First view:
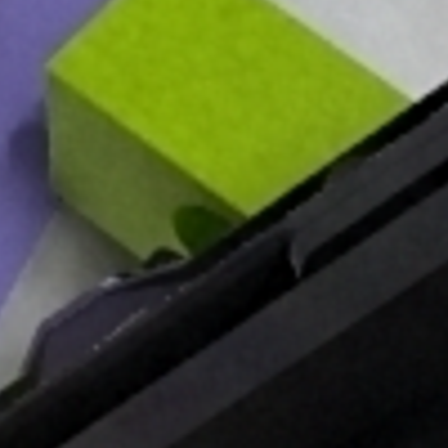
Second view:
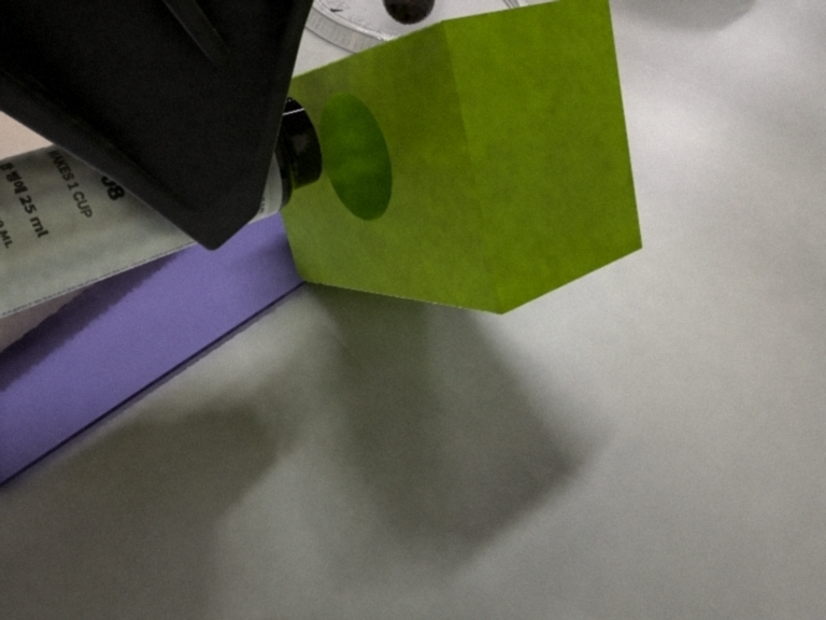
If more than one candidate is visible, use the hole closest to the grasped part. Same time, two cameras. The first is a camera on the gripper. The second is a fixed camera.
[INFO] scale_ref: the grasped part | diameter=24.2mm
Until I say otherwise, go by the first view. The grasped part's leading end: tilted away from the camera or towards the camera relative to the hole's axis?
towards

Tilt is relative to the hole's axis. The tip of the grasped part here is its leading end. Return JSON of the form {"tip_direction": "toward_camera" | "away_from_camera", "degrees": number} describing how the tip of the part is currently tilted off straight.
{"tip_direction": "toward_camera", "degrees": 4}

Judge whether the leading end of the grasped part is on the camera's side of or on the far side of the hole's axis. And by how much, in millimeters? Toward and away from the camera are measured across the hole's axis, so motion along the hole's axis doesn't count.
camera's side, 6.2 mm

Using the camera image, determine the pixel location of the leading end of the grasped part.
(191, 280)

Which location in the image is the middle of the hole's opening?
(225, 254)

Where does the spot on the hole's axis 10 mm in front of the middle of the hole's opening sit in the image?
(196, 290)

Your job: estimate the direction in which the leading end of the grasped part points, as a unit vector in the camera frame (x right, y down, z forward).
[0.61, -0.72, 0.32]

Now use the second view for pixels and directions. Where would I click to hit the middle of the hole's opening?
(354, 158)

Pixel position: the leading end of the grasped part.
(297, 140)

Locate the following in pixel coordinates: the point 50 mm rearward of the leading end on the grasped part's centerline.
(47, 223)

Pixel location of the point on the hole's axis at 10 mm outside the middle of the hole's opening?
(314, 169)

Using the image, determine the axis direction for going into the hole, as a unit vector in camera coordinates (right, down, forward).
[0.79, -0.34, 0.51]

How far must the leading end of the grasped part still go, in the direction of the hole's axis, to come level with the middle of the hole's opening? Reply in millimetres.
11.4 mm

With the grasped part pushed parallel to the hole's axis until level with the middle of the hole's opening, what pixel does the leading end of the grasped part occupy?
(344, 129)

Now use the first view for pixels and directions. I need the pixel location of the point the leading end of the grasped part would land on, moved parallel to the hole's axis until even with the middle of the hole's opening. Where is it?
(226, 238)

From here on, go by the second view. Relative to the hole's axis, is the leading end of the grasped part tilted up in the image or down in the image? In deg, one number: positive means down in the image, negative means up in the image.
-4
